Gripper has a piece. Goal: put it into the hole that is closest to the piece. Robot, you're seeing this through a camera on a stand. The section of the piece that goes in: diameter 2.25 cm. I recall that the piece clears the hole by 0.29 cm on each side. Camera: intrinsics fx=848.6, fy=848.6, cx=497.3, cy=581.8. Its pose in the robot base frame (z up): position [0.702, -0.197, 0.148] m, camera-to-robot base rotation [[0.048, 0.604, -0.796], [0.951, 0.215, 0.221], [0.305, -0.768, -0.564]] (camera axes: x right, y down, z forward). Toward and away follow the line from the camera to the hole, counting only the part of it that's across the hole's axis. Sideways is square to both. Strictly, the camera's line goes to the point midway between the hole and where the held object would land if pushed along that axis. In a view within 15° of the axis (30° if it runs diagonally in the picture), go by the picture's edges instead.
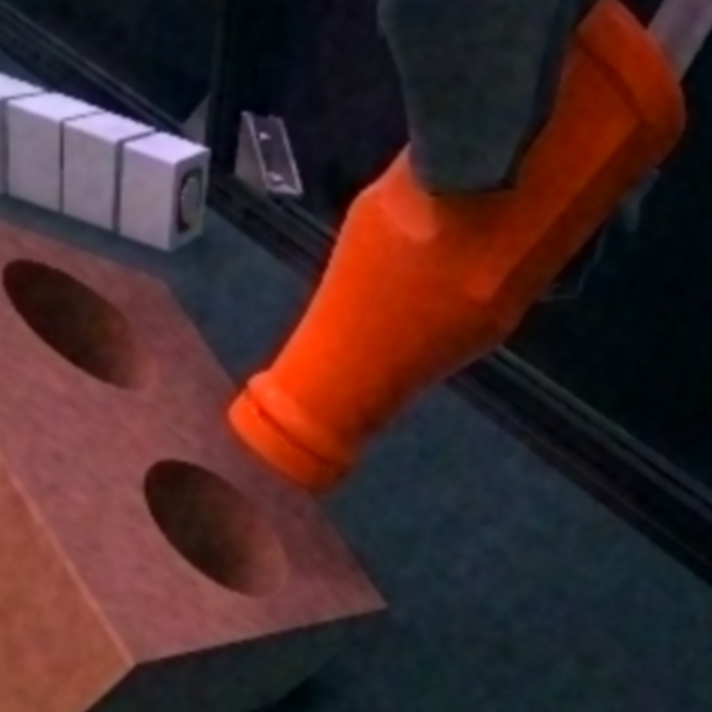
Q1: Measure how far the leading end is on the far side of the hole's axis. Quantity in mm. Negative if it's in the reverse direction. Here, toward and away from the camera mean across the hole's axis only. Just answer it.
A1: -1

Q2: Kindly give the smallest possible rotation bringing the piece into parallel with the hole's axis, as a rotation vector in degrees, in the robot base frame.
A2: [-4, 8, -5]

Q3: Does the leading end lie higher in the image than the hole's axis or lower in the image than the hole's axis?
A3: Higher

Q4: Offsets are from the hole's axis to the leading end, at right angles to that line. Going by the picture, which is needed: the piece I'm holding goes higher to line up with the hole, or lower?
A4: lower

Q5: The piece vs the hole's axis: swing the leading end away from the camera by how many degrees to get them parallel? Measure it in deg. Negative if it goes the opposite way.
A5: 9

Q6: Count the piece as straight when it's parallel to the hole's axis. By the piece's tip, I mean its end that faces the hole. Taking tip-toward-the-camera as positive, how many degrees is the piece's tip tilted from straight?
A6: 9 degrees

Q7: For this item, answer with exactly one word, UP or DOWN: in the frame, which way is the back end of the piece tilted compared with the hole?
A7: UP

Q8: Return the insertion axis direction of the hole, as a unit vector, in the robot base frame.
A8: [0.07, -0.51, -0.85]
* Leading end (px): (280, 454)
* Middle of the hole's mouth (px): (220, 527)
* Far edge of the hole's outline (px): (248, 499)
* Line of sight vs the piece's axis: 76°
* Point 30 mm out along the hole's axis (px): (347, 407)
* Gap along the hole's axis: 17 mm
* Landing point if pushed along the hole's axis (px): (210, 521)
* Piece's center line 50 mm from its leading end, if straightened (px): (521, 224)
